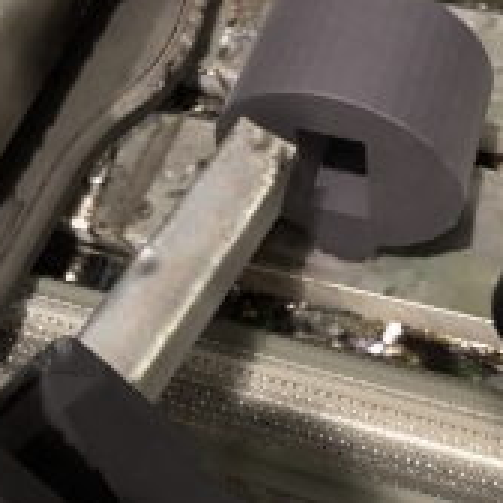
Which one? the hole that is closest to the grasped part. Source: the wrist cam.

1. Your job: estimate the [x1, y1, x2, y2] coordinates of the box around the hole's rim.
[295, 127, 369, 219]
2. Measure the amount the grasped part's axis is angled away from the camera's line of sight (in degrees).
61°
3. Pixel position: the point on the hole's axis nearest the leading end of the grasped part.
(325, 198)
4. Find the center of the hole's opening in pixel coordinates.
(334, 175)
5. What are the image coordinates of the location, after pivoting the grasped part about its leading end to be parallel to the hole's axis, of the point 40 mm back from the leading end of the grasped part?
(196, 324)
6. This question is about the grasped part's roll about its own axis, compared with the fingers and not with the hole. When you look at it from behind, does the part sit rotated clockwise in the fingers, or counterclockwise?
counterclockwise
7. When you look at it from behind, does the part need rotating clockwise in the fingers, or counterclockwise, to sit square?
clockwise
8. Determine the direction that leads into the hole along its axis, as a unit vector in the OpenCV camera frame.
[0.32, -0.73, 0.61]
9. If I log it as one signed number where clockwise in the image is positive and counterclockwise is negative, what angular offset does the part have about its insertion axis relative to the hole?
14°
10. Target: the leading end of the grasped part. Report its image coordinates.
(261, 166)
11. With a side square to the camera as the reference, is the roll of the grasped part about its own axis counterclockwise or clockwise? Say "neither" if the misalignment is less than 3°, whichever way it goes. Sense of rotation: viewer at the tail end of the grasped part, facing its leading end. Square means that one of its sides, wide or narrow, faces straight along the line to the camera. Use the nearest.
Counterclockwise
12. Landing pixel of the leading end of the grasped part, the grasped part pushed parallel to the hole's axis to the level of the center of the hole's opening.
(271, 143)
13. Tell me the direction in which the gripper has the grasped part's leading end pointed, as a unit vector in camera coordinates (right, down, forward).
[0.49, -0.64, 0.59]
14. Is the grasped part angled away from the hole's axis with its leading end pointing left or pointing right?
Right
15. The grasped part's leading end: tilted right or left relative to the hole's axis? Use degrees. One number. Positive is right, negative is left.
11
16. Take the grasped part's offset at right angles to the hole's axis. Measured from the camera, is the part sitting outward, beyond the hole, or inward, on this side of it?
Inward
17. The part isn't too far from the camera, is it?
No, it isn't.
